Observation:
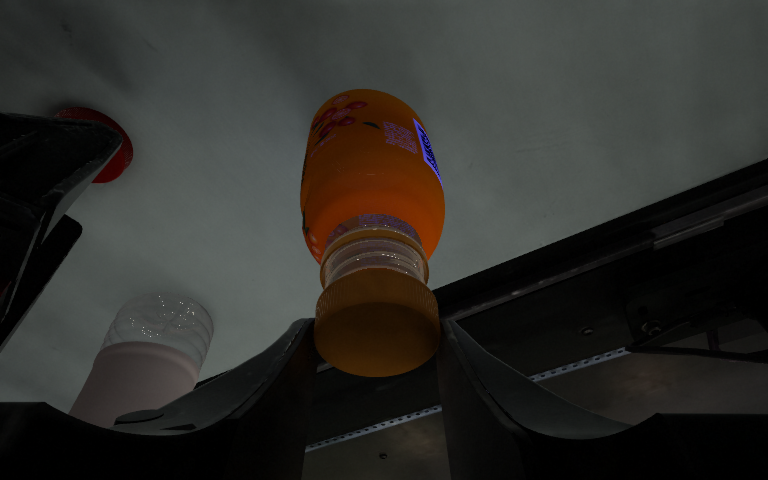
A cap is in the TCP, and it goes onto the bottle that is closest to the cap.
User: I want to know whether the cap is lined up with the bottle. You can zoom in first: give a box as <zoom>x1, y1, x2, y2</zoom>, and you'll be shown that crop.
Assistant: <zoom>290, 210, 490, 410</zoom>
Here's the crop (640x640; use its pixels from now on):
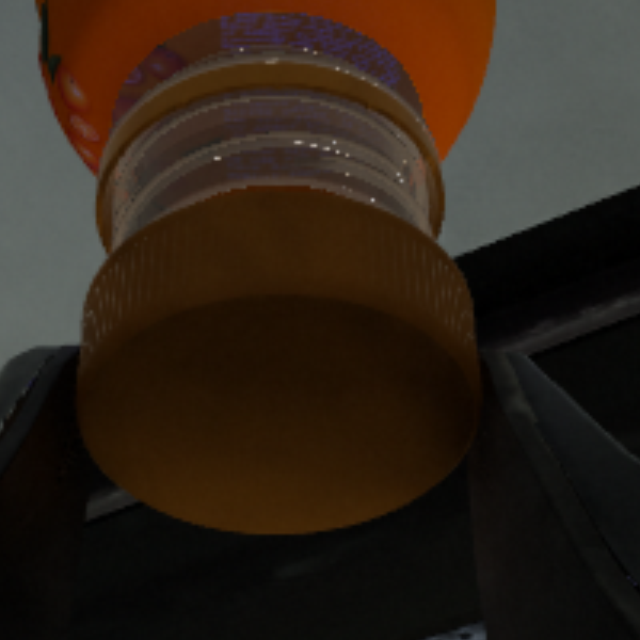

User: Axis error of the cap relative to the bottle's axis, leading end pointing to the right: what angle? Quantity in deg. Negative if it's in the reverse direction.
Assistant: 1

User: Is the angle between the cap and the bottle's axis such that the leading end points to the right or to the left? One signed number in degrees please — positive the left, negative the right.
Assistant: -1

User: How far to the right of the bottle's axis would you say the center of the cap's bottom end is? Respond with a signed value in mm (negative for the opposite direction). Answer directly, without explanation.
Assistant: 0

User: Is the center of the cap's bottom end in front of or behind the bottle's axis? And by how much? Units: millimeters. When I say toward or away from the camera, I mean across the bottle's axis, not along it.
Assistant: 3 mm in front

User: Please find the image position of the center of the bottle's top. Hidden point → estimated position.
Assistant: (273, 288)

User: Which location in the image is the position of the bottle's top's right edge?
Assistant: (429, 282)

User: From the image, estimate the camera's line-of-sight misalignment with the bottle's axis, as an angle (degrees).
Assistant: 48

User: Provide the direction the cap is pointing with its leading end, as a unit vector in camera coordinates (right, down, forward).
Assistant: [-0.02, -0.65, 0.76]

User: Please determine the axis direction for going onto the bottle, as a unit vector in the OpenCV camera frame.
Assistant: [-0.04, -0.65, 0.76]

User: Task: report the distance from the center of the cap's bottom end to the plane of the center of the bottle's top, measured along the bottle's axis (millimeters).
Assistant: 8

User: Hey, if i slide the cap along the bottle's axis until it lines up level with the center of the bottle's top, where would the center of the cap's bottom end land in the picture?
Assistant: (276, 269)
